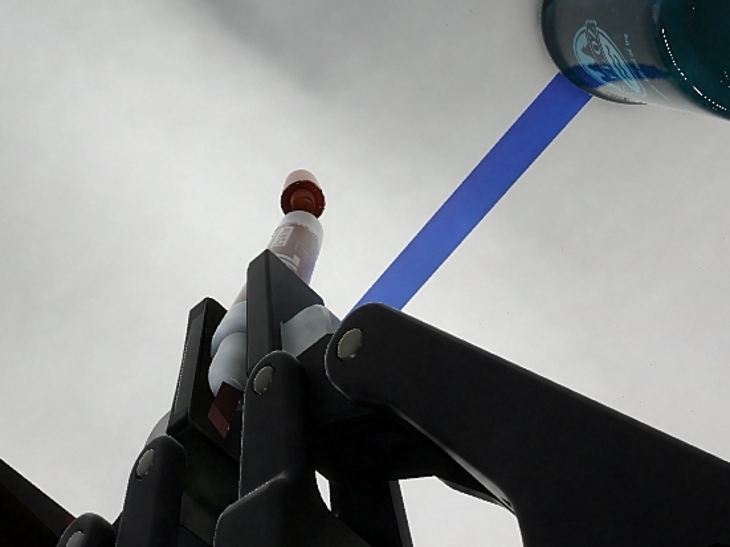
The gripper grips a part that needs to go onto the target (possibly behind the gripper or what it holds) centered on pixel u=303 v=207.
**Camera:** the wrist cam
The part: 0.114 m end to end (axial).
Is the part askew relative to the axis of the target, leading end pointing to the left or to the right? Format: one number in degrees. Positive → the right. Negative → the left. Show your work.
Leading end at (300, 232)
50 mm back along its center line: (278, 284)
If it were straight, that would be at (305, 300)
The difference has a component of 25.6 px to the left
At about 3.38 px/mm, that's 25.6 / 3.38 = 7.6 mm
Its back end leans asin(7.6 / 50) = 9° that way, so its leading end points to the right
Final answer: 9

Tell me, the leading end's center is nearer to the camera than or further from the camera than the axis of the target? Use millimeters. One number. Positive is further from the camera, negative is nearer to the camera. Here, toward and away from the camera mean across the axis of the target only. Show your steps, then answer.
Leading end at (300, 232), target at (303, 207)
Gap along the axis ≈ 5.1 mm
Pushed straight on, it lands at (300, 227)
Its miss has a component of 20.2 px further from the camera
Scale that way ≈ 2.42 px/mm
Offset = 20.2 / 2.42 = 8.3 mm
Final answer: 8.3

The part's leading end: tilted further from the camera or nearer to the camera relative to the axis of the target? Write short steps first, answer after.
Leading end at (300, 232)
50 mm back along its center line: (278, 284)
If it were straight, that would be at (305, 300)
The difference has a component of 15.2 px nearer to the camera
At about 3.19 px/mm, that's 15.2 / 3.19 = 4.8 mm
Its back end leans asin(4.8 / 50) = 6° that way, so its leading end points further from the camera
Final answer: Further
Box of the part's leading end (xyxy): [278, 210, 323, 255]
